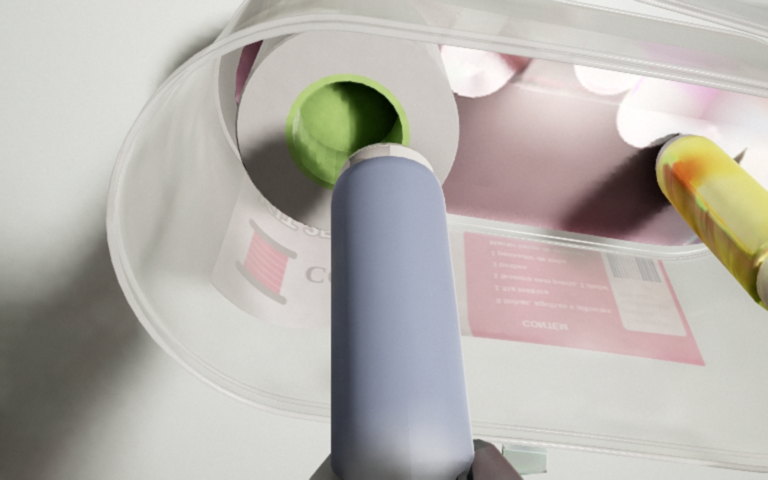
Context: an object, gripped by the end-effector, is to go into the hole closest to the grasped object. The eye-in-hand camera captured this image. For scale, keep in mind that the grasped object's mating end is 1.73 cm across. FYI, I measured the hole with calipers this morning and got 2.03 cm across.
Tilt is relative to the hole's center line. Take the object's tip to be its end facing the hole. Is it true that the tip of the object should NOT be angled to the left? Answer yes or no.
yes
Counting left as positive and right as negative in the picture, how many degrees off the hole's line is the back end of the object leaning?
-2°
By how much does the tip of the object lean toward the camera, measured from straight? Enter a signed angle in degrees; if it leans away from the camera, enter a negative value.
21°
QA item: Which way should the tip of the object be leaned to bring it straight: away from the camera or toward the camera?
The tip should be leaned 21° away from the camera.
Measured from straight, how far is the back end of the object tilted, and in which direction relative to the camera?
21°, away from the camera
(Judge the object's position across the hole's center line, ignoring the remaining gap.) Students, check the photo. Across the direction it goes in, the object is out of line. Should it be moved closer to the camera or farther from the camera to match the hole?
Farther
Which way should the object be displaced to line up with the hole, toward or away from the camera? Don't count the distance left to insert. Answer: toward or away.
away
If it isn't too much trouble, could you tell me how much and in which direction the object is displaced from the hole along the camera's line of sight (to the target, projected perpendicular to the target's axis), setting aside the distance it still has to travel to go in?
2.9 mm toward the camera
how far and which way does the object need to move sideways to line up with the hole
6.4 mm left
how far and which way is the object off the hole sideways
6.4 mm right
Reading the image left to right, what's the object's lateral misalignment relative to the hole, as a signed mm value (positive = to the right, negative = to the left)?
+6.4 mm
